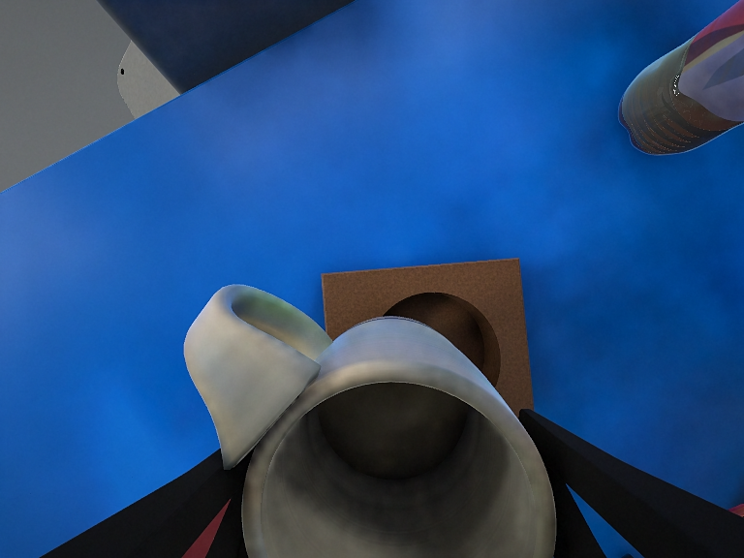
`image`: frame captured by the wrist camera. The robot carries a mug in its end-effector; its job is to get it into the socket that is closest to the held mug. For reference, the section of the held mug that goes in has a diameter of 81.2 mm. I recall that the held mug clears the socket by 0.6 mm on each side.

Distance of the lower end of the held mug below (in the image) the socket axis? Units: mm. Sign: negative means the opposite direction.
11.7

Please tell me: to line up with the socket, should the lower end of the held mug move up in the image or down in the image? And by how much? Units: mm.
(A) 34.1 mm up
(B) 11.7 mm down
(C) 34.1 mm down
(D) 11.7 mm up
D

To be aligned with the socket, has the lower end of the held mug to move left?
no

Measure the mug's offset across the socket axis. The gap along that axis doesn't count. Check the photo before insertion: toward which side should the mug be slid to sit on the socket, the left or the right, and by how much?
The right, 28.6 mm

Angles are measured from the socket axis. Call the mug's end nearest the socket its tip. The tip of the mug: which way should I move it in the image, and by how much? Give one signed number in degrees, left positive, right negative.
5°

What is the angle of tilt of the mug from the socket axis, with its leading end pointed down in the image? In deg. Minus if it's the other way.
0

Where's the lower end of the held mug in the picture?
(391, 391)

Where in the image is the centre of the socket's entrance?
(434, 360)

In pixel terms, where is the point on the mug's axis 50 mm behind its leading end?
(394, 430)

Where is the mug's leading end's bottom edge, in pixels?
(391, 468)

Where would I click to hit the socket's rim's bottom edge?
(434, 429)

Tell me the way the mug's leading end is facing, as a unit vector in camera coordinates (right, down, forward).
[0.03, 0.04, 1.00]

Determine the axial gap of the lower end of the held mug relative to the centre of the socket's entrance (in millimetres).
22.6 mm

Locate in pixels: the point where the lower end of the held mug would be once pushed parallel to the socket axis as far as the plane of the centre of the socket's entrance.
(387, 380)

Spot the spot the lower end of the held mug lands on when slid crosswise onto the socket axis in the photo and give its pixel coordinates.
(444, 368)
